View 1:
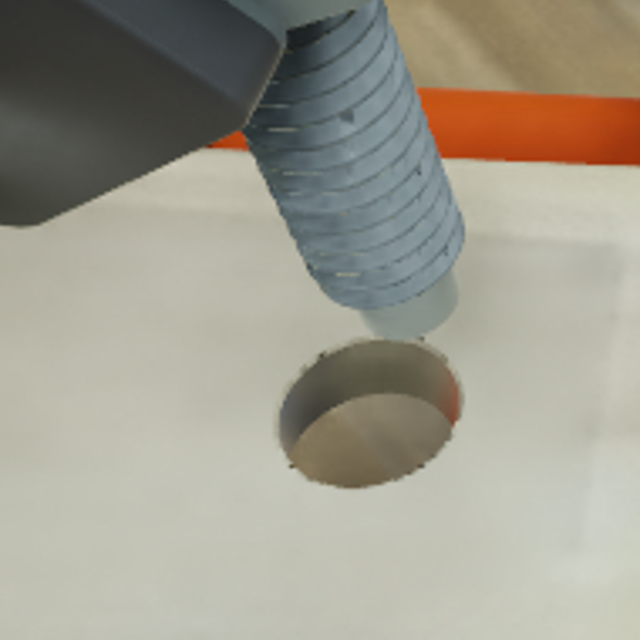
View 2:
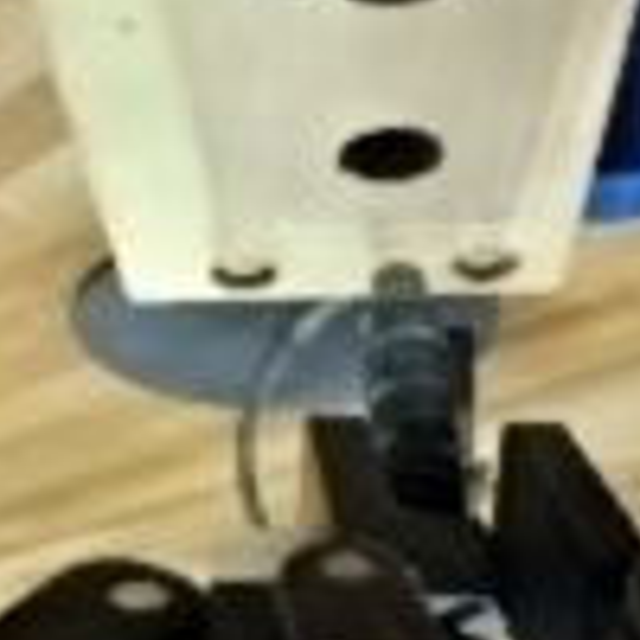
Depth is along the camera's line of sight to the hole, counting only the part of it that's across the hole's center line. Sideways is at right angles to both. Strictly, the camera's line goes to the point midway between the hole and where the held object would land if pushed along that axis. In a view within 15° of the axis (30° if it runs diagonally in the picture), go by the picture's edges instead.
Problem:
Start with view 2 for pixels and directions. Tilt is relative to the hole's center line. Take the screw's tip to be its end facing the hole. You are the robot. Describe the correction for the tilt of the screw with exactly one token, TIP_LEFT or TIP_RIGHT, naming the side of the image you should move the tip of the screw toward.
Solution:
TIP_RIGHT

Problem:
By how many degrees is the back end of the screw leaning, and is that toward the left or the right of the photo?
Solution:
3°, toward the right.

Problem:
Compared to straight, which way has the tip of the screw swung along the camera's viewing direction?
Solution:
Away from the camera

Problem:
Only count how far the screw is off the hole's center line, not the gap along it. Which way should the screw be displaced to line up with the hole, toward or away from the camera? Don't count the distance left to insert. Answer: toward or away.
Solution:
toward

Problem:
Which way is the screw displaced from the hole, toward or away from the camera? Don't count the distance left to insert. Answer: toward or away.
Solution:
away

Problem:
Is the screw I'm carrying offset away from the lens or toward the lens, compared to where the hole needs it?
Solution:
It's offset away from the lens.
